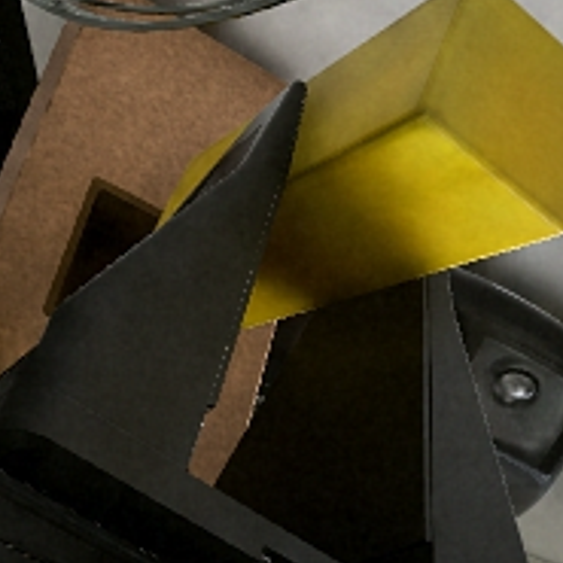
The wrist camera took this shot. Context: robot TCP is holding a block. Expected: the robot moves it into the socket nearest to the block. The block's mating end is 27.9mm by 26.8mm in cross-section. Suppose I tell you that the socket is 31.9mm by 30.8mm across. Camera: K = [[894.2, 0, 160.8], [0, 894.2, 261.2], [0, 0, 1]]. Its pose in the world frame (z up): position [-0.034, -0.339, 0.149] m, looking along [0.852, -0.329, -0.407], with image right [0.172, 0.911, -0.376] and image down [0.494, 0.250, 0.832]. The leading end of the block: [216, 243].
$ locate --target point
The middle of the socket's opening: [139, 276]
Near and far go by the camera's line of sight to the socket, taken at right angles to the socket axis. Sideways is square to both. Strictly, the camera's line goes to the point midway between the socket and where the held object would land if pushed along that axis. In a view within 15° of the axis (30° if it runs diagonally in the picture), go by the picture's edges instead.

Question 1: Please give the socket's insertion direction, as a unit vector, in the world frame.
[0.78, -0.62, 0.00]

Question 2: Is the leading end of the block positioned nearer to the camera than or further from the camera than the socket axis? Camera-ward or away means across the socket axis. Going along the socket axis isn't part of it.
Further

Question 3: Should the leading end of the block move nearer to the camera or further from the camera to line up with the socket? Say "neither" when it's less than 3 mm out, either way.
Nearer

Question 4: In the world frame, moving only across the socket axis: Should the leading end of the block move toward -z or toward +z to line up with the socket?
+z

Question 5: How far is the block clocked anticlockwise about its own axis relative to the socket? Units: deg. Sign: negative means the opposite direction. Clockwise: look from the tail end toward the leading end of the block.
-8

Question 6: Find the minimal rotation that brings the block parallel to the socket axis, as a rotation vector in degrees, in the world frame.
[0, 0, 1]

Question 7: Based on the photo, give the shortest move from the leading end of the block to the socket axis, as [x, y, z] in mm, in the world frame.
[-4.1, -5.2, 6.8]

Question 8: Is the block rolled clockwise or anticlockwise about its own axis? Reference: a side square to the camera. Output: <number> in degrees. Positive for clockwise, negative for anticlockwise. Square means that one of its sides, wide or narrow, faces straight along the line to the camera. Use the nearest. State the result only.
-34

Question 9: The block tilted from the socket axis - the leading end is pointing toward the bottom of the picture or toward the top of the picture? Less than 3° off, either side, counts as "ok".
ok

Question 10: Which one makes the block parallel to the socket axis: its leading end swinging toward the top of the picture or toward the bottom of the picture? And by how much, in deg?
Down, 1°

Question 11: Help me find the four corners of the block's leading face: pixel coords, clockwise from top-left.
[190, 157], [288, 229], [244, 331], [137, 259]

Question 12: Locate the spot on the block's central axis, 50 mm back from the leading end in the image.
[369, 171]

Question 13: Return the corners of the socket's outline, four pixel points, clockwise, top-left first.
[99, 187], [216, 246], [179, 365], [53, 308]

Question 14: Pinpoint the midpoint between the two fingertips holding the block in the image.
[349, 155]

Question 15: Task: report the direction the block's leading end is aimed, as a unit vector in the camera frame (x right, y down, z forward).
[-0.45, 0.22, 0.87]

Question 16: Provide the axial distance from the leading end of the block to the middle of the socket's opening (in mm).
20.3 mm

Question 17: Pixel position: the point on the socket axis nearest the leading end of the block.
[179, 254]

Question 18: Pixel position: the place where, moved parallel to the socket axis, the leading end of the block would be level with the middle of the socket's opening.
[174, 265]
